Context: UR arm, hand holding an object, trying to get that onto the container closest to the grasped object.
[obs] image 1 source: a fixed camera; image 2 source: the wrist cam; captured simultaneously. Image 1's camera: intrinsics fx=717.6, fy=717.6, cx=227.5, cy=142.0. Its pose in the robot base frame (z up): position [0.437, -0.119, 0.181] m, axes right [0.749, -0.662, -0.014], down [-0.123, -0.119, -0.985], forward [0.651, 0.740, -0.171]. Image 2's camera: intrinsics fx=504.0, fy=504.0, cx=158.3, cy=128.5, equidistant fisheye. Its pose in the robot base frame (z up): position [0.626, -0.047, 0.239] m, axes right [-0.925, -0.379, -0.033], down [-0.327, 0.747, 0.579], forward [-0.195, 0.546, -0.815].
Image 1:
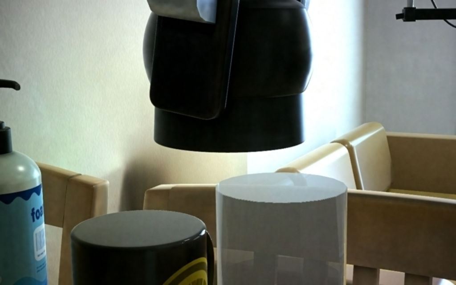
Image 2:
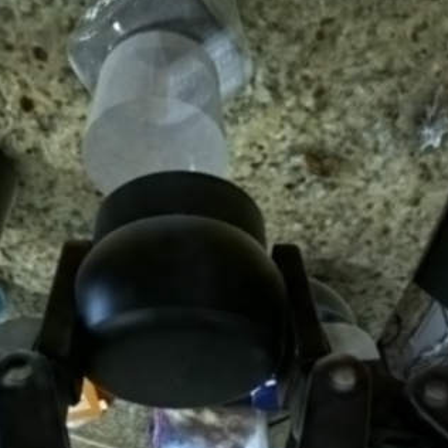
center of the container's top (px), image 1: (280, 186)
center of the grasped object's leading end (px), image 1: (229, 139)
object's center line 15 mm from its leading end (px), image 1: (229, 91)
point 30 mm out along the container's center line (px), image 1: (280, 92)
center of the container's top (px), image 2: (154, 159)
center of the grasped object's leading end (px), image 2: (179, 235)
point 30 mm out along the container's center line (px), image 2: (149, 239)
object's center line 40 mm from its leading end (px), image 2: (177, 363)
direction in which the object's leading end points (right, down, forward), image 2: [0.04, -0.57, 0.82]
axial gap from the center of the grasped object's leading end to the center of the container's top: 15.5 mm
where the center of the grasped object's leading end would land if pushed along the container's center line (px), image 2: (179, 197)
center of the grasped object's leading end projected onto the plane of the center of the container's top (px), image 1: (230, 186)

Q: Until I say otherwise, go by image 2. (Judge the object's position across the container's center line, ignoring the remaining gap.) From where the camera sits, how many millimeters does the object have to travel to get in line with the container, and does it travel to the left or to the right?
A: 7.4 mm, to the left

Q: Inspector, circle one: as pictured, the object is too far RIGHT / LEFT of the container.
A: Right

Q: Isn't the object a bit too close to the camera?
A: No

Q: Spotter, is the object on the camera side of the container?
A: No

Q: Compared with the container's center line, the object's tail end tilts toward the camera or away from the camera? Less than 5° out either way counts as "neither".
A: neither

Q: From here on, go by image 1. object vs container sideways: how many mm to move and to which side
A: 16.1 mm, right

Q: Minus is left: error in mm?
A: -16.1 mm
